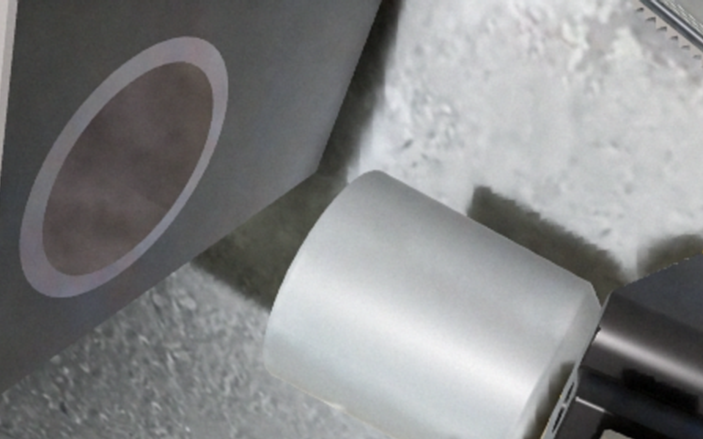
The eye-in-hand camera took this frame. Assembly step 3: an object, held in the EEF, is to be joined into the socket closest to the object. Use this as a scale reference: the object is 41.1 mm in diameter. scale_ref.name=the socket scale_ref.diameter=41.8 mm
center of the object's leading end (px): (328, 273)
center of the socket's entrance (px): (135, 172)
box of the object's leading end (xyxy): [261, 168, 387, 374]
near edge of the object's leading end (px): (295, 252)
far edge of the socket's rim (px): (178, 197)
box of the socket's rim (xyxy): [42, 61, 213, 275]
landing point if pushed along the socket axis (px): (149, 161)
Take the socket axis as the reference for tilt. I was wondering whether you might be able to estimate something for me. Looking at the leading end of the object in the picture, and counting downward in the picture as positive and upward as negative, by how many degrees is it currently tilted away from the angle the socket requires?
+3.9°
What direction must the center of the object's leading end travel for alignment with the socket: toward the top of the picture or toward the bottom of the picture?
down
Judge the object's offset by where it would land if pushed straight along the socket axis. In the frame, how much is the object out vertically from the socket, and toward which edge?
2.8 mm, toward the top edge
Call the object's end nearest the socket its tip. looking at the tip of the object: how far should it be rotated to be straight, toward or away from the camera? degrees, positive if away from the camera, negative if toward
-5.1°
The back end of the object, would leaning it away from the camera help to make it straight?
Yes
